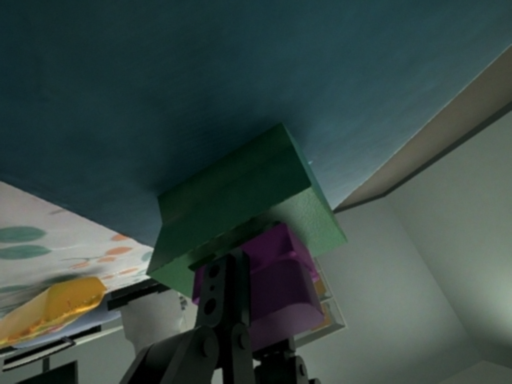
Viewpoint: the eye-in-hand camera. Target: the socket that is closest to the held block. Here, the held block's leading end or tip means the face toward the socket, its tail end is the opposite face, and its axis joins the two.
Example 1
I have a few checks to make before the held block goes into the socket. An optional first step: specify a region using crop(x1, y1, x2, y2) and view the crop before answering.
crop(140, 120, 360, 340)
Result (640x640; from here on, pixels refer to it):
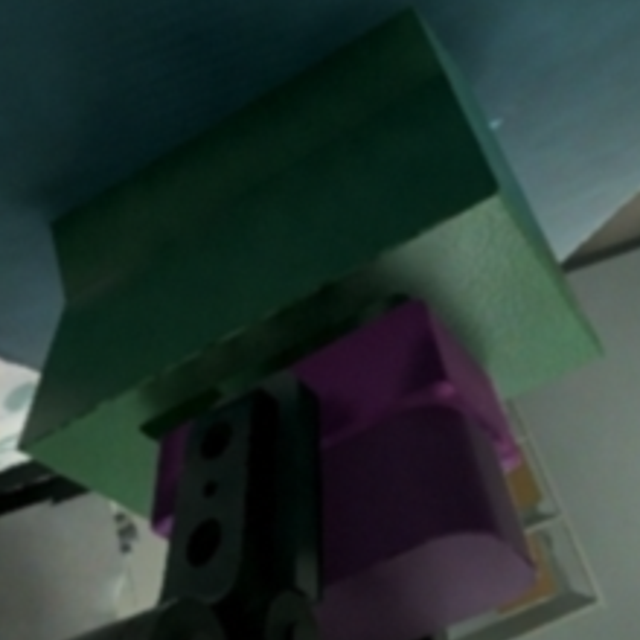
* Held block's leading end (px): (325, 410)
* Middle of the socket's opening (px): (309, 405)
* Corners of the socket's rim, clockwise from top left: (133, 428), (402, 288), (483, 382), (237, 494)
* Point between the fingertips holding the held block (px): (320, 471)
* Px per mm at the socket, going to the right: 4.8
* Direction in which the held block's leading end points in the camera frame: [-0.11, -0.59, 0.80]
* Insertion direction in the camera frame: [-0.08, -0.61, 0.79]
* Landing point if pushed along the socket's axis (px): (325, 401)
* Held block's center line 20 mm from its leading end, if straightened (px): (333, 502)
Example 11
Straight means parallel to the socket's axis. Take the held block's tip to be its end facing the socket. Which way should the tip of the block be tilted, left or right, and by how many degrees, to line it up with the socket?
Right, 2 degrees
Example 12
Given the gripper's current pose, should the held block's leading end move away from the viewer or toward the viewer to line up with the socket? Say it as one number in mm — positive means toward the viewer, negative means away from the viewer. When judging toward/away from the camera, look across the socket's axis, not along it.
-0.8
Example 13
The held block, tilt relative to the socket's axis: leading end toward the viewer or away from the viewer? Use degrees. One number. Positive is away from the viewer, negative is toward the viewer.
1
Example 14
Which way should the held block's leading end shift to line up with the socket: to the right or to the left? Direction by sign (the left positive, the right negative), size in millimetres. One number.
3.4
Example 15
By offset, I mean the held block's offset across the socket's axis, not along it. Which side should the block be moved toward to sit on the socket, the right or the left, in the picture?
left
